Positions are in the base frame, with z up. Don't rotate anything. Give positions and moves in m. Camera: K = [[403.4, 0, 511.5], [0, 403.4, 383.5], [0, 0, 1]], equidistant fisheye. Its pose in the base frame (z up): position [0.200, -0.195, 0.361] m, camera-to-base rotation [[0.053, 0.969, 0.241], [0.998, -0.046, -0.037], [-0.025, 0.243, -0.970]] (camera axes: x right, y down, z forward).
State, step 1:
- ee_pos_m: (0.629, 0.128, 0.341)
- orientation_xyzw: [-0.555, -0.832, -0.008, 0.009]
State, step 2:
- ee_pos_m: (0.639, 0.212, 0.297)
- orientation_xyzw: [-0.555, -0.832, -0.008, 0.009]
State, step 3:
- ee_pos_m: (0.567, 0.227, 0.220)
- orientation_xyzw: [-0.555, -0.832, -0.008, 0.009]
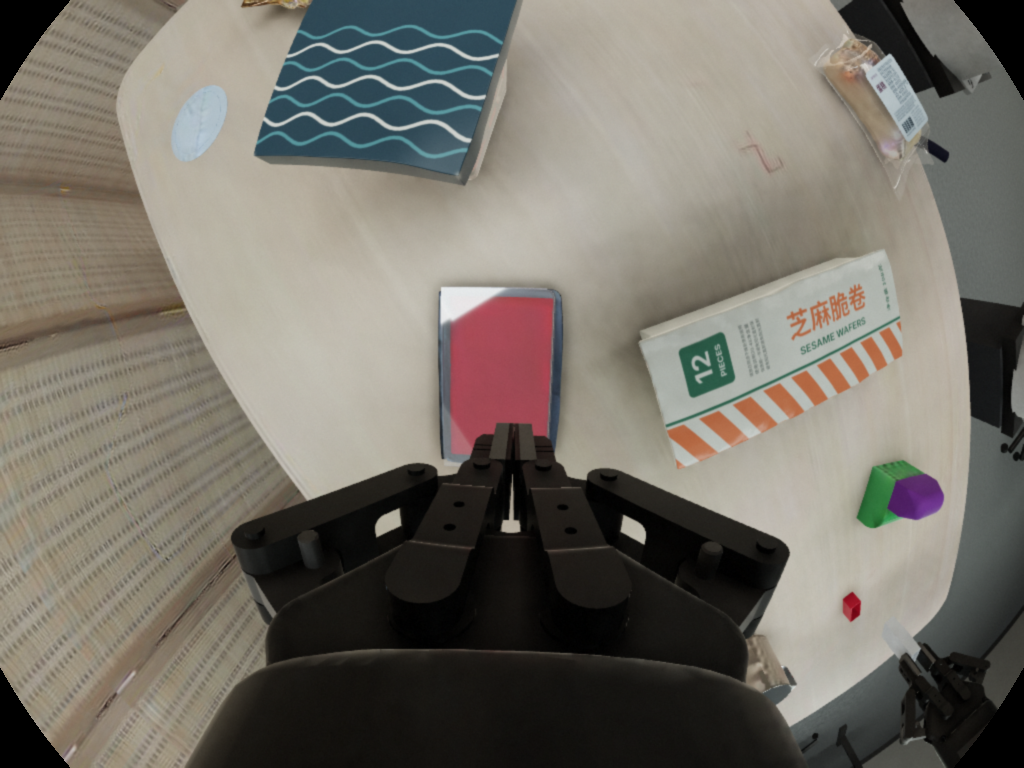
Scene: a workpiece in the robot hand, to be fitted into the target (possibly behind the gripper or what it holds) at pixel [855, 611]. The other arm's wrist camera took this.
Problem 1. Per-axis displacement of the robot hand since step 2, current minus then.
(-0.072, 0.015, -0.077)

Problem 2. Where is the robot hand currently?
(0.567, 0.227, 0.220)
